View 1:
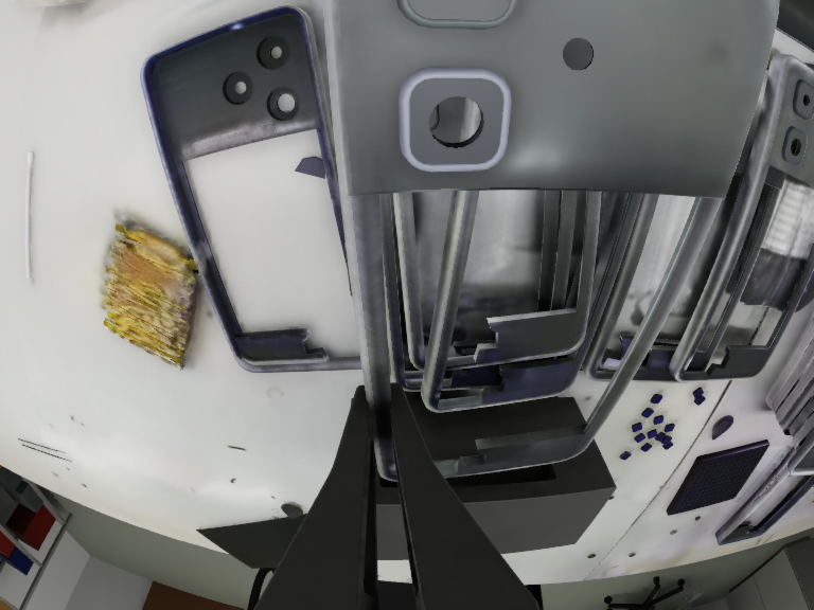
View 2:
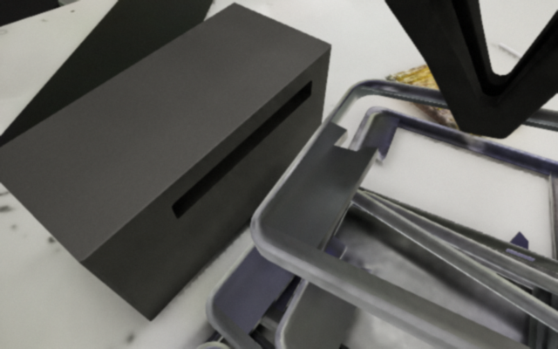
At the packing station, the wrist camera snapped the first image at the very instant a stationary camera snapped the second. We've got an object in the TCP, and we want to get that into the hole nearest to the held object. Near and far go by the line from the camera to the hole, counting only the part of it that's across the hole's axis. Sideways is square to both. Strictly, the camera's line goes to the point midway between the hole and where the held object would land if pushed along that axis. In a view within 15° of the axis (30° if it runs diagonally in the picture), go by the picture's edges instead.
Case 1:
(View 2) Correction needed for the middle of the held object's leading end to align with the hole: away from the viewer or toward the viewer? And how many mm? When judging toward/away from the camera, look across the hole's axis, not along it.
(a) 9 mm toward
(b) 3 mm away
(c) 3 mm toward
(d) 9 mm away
d
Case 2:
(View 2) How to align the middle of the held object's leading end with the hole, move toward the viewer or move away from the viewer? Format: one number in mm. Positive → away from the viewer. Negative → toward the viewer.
9
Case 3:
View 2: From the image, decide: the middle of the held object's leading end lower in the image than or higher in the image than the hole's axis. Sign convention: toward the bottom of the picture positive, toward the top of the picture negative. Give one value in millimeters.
-8
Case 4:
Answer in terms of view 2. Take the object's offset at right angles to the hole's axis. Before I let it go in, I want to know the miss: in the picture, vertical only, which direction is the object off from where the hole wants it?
Up
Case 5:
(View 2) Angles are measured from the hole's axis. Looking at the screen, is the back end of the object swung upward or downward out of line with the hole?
upward
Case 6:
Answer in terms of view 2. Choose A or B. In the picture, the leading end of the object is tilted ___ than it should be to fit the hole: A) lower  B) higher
A
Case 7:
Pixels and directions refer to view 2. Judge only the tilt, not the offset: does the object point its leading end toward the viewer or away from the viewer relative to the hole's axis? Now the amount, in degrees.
Away, 7°
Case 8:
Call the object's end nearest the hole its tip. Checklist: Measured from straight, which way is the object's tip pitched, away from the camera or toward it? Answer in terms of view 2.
The tip is pitched 7° away from the camera.
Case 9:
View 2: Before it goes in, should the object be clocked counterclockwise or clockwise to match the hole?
clockwise
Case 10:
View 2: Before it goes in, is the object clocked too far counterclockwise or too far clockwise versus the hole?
counterclockwise
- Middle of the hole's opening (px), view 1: (471, 477)
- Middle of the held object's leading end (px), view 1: (483, 465)
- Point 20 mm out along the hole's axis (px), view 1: (479, 450)
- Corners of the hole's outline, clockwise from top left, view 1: (379, 470), (552, 464), (557, 479), (379, 487)
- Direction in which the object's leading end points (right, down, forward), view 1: [0.01, 0.72, 0.69]
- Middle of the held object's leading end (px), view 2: (308, 149)
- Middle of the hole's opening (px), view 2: (252, 141)
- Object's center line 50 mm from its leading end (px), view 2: (457, 195)
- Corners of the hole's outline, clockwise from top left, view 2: (170, 206), (312, 79), (310, 95), (177, 219)
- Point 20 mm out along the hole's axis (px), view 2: (291, 165)
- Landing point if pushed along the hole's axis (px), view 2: (253, 117)
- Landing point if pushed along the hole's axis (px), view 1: (471, 499)
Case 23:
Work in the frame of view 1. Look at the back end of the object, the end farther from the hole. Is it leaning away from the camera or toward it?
Toward it
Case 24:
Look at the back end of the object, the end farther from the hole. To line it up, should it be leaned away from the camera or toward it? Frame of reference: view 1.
Away
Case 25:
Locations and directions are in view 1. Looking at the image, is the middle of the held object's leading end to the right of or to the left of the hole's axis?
Right
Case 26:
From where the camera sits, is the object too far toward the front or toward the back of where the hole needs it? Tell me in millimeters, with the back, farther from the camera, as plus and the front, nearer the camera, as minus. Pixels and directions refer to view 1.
-12 mm
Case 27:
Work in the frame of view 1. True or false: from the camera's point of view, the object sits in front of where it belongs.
True
